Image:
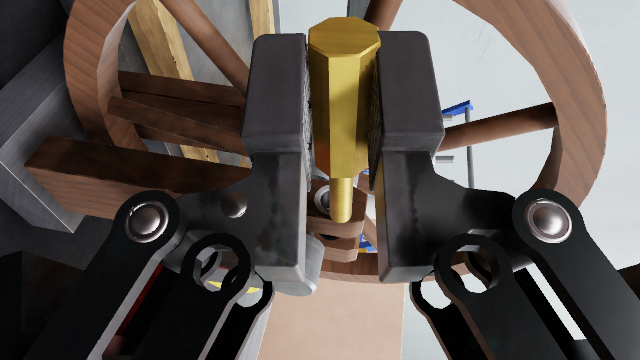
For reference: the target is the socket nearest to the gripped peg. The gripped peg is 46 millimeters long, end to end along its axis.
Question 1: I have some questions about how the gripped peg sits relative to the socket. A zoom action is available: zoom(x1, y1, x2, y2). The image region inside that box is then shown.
zoom(240, 100, 430, 290)
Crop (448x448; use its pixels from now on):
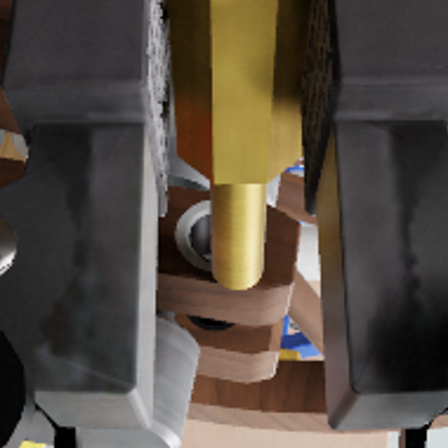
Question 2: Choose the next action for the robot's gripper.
Shift the gripped peg 1.9 mm left and 4.7 mm away from the camera. Then push it straight in.
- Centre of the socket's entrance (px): [219, 235]
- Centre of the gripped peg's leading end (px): [237, 273]
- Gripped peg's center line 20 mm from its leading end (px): [239, 138]
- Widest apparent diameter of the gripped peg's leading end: 51 px
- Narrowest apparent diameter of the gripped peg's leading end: 42 px
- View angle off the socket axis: 34°
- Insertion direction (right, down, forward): [0.01, 0.60, 0.80]
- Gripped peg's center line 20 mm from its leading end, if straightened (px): [244, 142]
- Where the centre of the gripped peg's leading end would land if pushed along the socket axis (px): [237, 275]
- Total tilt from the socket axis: 2°
